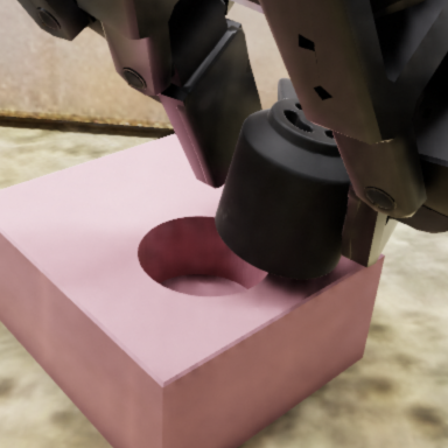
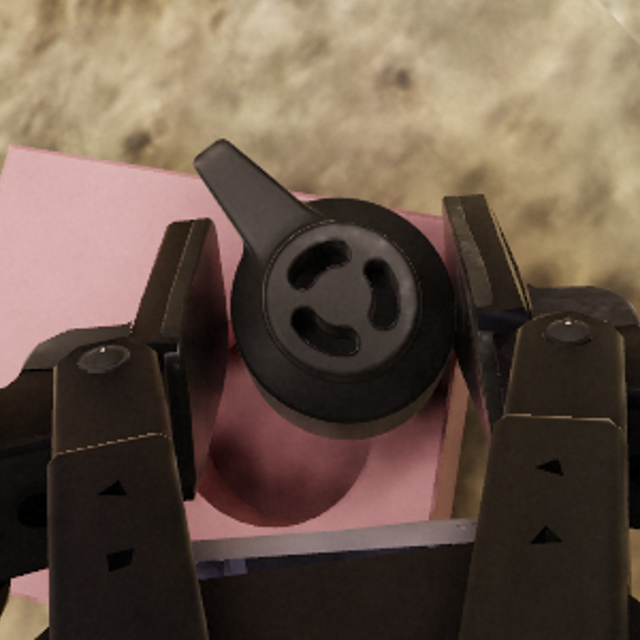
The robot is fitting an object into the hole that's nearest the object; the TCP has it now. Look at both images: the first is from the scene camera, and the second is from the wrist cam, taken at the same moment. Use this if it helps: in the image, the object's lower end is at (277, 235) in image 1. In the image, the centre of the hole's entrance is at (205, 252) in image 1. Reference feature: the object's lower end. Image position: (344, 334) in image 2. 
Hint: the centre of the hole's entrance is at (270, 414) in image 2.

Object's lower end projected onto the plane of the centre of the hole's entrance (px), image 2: (349, 336)

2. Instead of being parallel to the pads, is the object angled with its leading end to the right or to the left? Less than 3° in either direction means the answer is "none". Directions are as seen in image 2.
none

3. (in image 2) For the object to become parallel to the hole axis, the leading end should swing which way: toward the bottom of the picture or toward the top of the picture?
Up

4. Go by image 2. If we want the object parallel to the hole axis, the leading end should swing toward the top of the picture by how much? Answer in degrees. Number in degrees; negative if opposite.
5

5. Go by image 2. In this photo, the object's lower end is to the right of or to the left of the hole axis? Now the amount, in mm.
12.4 mm right

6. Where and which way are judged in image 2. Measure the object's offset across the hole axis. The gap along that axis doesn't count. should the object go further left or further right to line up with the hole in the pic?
further left
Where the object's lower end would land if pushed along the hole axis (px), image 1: (275, 251)
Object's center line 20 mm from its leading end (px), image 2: (345, 309)
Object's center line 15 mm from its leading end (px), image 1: (296, 183)

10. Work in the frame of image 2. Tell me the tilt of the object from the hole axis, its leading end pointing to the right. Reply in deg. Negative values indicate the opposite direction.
-10

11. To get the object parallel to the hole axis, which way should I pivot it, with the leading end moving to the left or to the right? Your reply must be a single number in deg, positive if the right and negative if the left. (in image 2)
10

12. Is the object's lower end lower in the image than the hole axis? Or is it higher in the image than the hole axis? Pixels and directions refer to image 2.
Higher

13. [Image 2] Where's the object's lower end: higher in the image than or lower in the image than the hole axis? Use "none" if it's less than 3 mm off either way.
Higher
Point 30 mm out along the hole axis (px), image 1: (211, 139)
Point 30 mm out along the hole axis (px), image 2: (220, 411)
